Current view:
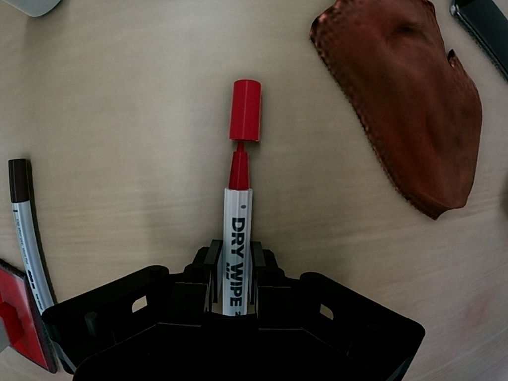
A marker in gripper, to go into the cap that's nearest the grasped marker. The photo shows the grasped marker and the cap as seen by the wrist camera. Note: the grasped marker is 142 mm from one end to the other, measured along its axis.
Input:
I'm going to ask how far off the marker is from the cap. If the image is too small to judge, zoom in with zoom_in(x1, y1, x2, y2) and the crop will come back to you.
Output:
zoom_in(180, 120, 280, 220)
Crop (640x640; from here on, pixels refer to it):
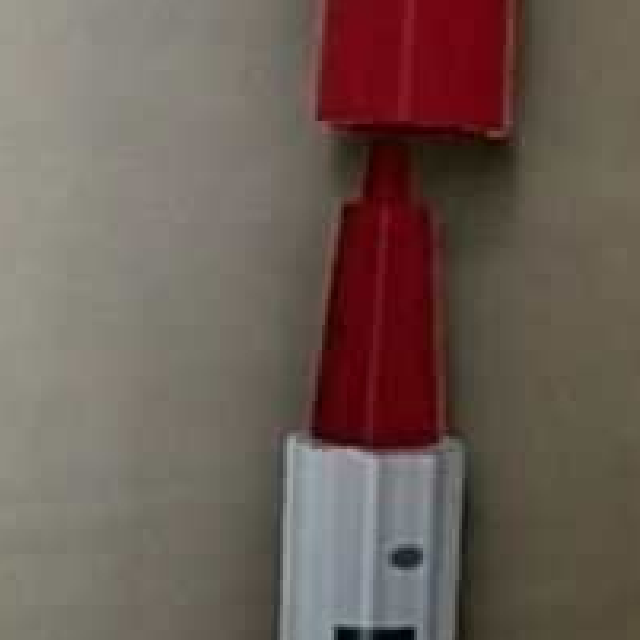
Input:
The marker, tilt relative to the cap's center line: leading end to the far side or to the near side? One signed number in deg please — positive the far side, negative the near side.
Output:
0
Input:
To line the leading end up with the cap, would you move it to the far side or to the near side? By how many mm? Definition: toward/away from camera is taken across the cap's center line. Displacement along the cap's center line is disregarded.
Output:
Hard to tell from this view: somewhere between 18.0 mm to the near side and 5.0 mm to the far side. I'd look again from closer, or from another side.
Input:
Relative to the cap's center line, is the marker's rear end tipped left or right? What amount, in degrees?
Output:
Right, 1°
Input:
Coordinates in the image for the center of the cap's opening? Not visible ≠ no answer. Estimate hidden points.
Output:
(410, 129)
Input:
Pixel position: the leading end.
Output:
(388, 145)
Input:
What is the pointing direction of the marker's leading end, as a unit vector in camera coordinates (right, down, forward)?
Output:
[0.05, -0.99, -0.14]
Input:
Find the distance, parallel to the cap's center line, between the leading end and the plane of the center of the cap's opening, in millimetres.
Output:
1.4 mm
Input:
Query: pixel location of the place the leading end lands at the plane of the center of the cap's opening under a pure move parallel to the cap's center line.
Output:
(389, 129)
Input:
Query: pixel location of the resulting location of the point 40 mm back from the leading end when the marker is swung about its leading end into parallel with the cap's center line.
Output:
(365, 598)
